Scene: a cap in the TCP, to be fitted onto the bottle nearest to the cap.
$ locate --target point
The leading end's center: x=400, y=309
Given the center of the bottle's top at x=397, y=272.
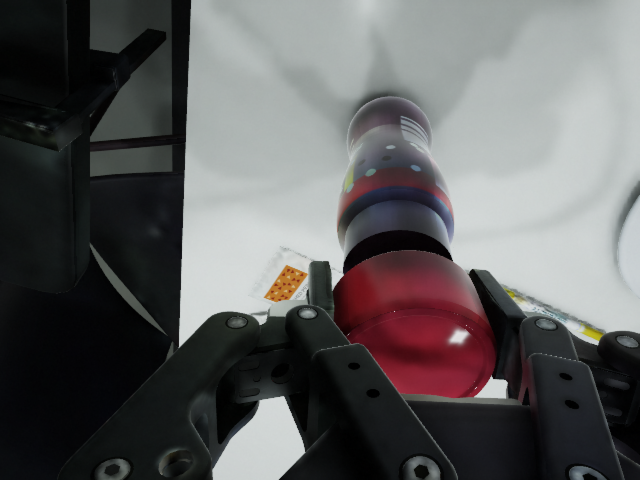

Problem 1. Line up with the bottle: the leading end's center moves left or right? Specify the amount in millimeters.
0 mm

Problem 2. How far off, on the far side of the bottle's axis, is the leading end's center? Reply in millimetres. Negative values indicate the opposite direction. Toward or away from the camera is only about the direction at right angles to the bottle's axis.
0

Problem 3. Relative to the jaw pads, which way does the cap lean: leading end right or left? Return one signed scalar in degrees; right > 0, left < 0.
1

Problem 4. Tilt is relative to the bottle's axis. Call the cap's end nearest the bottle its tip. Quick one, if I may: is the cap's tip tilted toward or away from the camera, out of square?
Away

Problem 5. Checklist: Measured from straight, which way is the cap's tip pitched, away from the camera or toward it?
The tip is pitched 8° away from the camera.
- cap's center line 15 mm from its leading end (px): x=406, y=340
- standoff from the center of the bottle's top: 18 mm
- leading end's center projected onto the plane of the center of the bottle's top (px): x=397, y=272
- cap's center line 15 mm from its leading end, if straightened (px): x=403, y=344
